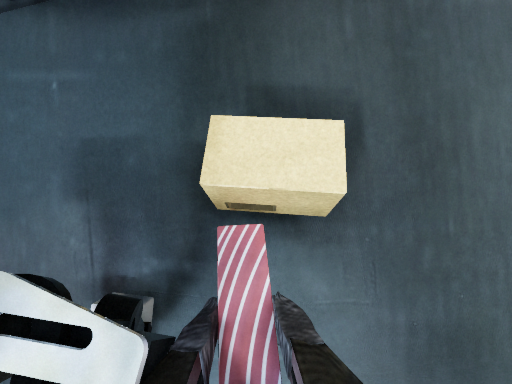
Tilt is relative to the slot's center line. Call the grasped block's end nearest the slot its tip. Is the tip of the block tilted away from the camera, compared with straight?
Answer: Yes
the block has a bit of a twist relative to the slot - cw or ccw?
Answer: cw
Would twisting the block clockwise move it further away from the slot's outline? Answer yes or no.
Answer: Yes
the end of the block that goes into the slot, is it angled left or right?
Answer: left
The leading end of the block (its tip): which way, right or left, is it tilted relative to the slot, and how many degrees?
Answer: Left, 9°
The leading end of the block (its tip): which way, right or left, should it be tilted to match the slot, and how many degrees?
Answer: Right, 9°
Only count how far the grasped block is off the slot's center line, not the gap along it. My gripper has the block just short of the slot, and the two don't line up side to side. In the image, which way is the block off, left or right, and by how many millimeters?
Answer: Left, 4.7 mm
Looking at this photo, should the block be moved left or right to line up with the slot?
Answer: It should be moved right.
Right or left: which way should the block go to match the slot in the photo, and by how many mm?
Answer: Right, 4.7 mm
